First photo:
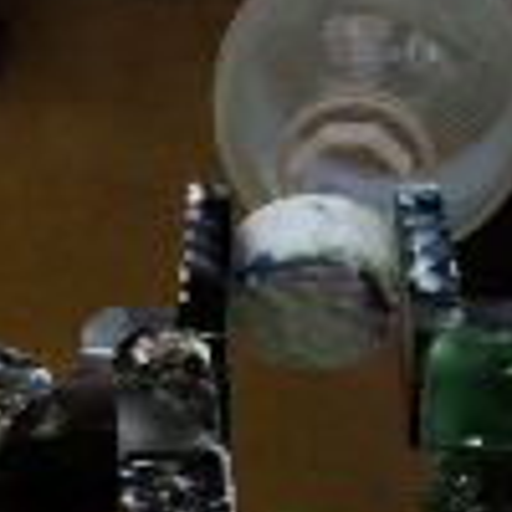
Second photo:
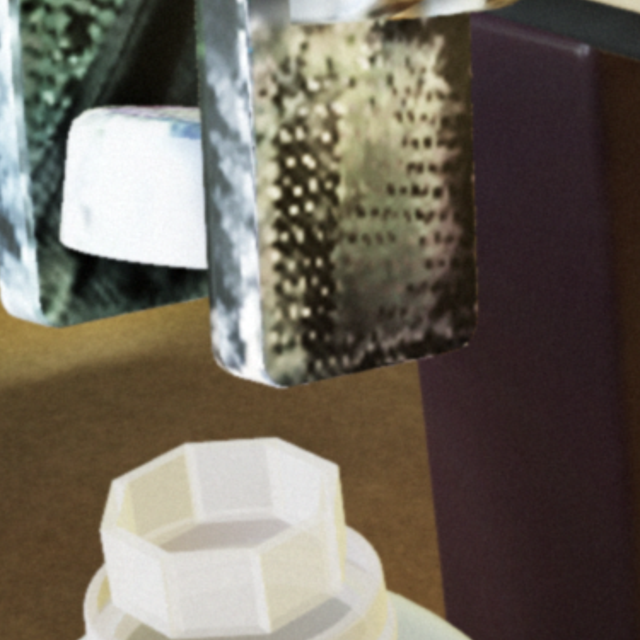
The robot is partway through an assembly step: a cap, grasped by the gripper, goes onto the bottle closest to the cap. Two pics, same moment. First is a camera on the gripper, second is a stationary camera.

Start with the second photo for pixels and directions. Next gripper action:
Swing the cap's tail end 12 degrees left and 17 degrees to the near side, pivoting on its leading end. Shift the cap 3.2 mm left. Then guide it straight on.
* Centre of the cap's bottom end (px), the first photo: (315,262)
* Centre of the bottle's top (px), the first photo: (348,195)
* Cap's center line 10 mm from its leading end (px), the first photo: (316,308)
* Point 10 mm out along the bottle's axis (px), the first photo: (342,217)
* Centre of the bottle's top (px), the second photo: (220,497)
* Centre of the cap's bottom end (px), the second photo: (224,251)
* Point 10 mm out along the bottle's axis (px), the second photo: (205,395)
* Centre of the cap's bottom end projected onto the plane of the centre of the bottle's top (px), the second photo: (257,497)
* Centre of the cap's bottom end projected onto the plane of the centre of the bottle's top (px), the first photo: (332,206)
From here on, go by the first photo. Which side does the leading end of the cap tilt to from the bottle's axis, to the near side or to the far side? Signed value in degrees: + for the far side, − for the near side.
-17
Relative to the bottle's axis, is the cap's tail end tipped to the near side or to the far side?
Far side
